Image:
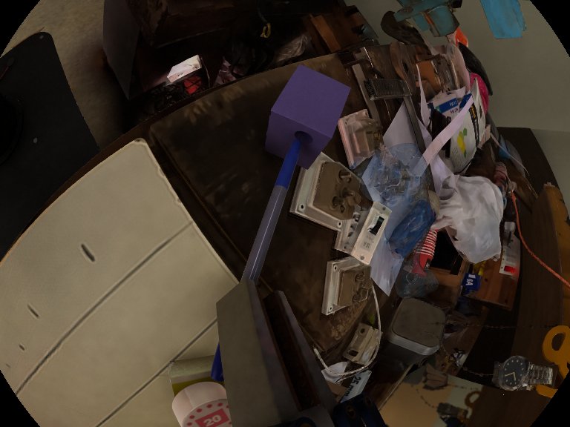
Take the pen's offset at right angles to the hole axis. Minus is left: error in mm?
-2 mm
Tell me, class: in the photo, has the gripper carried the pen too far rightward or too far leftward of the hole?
It has carried it too far leftward.
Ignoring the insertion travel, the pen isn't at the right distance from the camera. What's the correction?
Bring it closer to the camera.
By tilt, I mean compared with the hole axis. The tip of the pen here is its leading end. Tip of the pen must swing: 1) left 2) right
2
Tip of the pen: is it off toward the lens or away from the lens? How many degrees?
Away from the lens, 12°
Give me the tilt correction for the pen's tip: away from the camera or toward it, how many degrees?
Toward the camera, 12°
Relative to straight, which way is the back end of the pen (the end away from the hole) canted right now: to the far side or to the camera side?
Camera side
